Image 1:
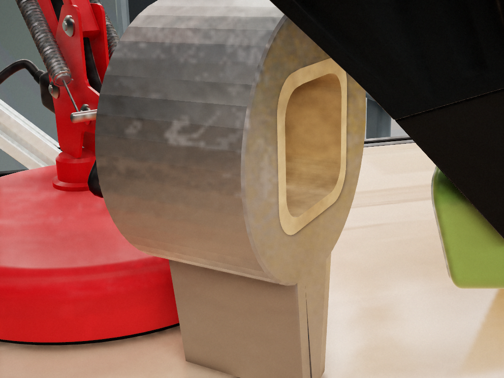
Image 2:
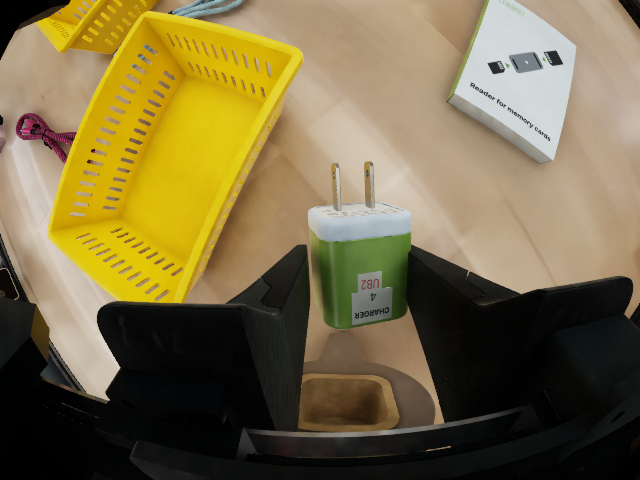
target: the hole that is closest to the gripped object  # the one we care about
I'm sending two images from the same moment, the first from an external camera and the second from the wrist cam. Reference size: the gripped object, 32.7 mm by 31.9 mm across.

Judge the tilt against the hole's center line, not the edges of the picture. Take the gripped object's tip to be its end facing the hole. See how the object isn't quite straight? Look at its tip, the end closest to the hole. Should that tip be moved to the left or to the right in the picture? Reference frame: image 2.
Left
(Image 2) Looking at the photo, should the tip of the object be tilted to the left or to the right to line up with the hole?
To the left.
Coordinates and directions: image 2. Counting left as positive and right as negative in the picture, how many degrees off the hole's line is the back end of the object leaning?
3°
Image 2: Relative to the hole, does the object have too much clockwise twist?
No.
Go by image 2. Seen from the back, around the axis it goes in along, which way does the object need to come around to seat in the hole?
Clockwise
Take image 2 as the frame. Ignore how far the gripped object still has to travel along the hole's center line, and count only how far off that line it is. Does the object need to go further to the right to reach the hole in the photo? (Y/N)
N
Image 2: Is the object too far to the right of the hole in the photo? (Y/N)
Y
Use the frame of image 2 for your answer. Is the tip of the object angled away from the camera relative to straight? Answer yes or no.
yes
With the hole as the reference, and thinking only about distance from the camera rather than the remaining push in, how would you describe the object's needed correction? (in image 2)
Closer to the camera
